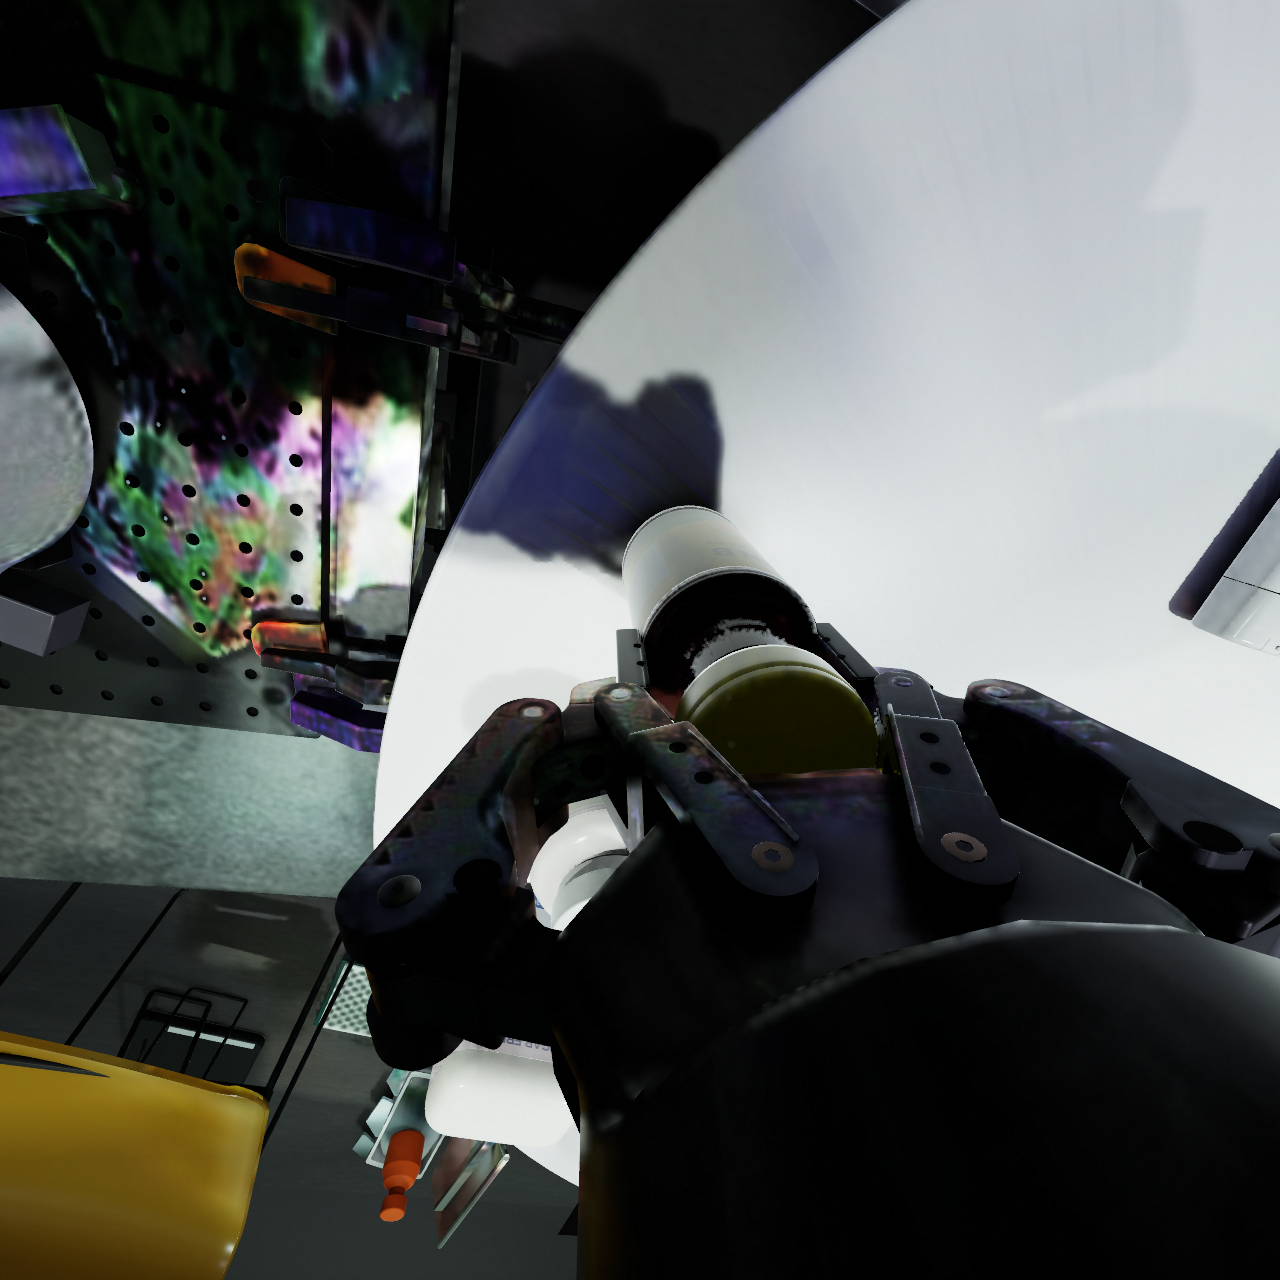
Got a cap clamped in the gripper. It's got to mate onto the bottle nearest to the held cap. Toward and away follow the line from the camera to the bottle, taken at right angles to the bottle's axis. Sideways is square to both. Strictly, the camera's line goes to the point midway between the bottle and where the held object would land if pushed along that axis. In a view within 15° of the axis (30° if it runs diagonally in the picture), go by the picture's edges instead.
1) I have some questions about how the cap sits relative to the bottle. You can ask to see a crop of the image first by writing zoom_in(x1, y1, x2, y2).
zoom_in(660, 560, 980, 880)
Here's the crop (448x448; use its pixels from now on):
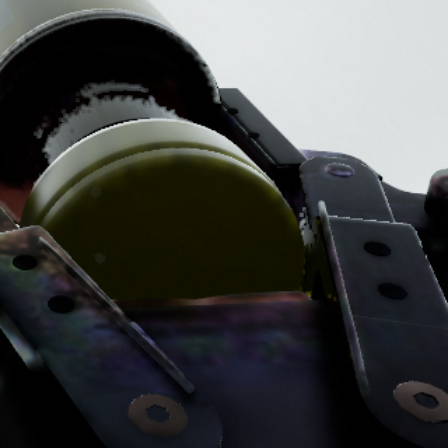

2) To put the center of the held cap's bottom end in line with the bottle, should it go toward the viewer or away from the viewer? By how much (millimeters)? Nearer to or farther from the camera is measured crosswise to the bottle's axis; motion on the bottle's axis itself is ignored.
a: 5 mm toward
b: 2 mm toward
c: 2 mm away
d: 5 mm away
c

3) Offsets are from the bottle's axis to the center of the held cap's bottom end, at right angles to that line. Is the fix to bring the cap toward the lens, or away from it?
Away from the lens, 2 mm.

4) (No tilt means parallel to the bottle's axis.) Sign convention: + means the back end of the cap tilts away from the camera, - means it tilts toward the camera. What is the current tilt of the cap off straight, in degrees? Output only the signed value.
-3

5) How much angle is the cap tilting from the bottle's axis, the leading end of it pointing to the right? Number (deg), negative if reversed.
1

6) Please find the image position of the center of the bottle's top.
(132, 203)

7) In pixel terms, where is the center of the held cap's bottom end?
(143, 234)

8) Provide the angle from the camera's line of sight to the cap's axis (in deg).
35

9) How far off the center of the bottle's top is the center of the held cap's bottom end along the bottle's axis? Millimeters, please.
11 mm

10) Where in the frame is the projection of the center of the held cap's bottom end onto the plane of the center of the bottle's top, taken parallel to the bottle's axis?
(125, 197)

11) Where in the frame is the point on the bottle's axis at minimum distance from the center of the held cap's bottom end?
(150, 240)

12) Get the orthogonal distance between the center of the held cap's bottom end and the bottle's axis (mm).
2
